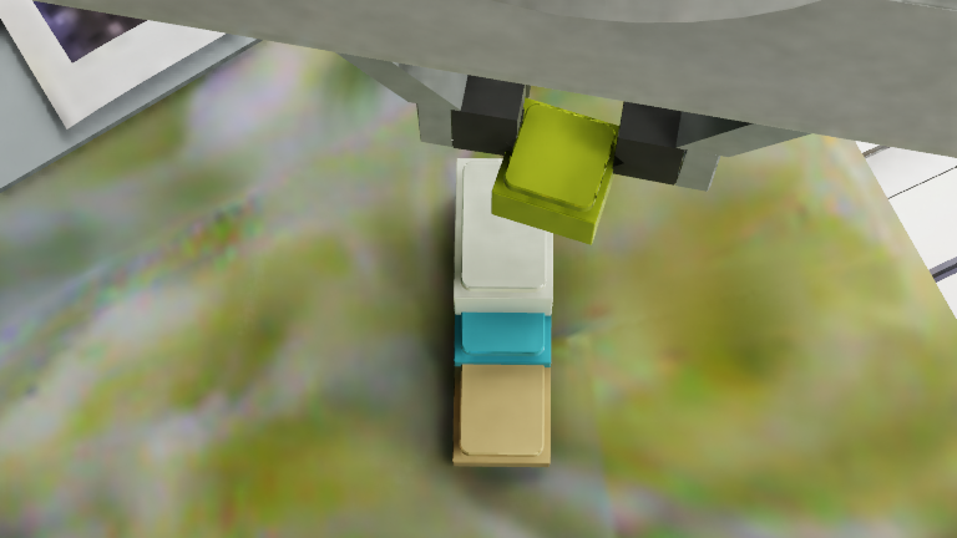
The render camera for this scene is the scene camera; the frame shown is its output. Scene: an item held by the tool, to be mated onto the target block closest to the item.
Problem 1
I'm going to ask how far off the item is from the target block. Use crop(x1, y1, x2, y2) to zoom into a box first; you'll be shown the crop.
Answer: crop(390, 50, 710, 370)
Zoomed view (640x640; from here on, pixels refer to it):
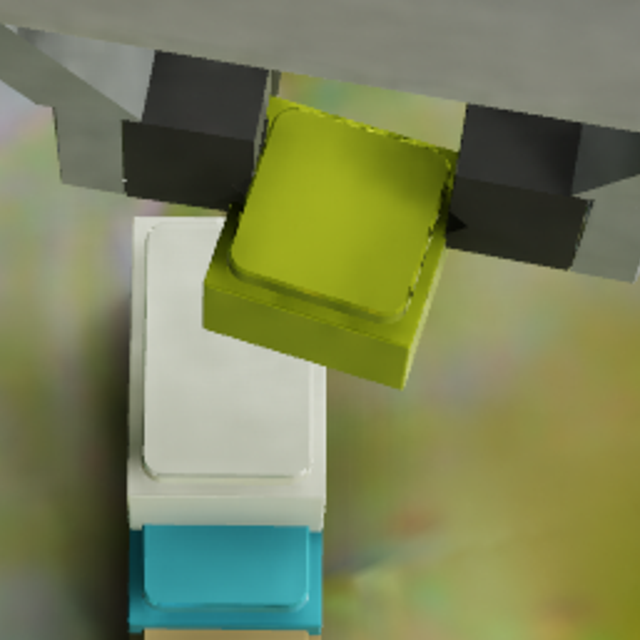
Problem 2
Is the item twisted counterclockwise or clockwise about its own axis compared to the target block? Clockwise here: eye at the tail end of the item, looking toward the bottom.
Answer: clockwise
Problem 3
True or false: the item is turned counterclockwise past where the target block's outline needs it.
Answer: False
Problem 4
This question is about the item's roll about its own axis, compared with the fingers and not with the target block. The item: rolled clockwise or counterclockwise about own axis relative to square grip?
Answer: clockwise
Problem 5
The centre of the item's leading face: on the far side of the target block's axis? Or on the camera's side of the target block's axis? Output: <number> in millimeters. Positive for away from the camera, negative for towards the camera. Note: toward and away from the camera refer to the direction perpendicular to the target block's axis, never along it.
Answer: 1.2
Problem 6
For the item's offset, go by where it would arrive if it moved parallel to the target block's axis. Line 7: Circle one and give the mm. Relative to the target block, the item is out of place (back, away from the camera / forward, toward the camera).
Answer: Back, away from the camera, 1.2 mm
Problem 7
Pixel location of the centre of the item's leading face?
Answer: (333,266)
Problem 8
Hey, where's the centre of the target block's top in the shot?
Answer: (227,347)
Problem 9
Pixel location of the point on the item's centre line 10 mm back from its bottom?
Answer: (338,217)
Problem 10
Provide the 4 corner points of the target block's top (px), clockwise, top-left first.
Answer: (144,219), (314,221), (313,478), (139,476)
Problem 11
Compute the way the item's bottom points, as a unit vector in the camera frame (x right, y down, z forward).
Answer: [0.00, 0.31, 0.95]
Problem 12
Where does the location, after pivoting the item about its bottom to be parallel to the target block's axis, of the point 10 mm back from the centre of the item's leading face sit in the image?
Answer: (337,218)
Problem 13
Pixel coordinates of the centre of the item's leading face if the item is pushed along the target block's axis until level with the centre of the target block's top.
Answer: (327,338)
